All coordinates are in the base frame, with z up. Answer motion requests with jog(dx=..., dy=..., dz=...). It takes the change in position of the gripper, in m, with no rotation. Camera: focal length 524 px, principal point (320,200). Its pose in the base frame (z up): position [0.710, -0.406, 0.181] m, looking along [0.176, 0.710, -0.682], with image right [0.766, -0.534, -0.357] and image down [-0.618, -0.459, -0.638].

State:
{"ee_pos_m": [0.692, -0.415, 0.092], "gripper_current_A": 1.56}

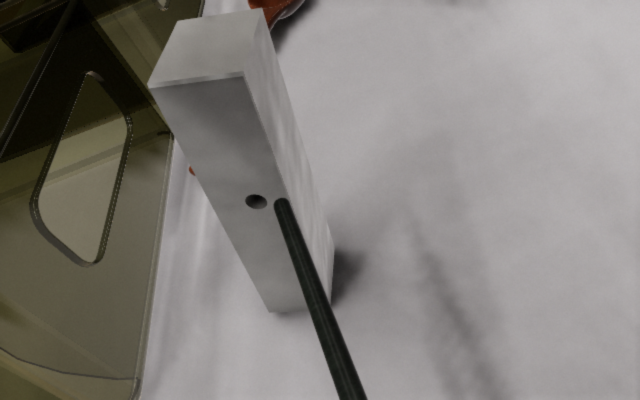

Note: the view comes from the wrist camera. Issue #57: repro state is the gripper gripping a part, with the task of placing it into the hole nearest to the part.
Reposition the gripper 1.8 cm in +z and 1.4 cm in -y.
jog(dx=0.000, dy=-0.014, dz=0.018)
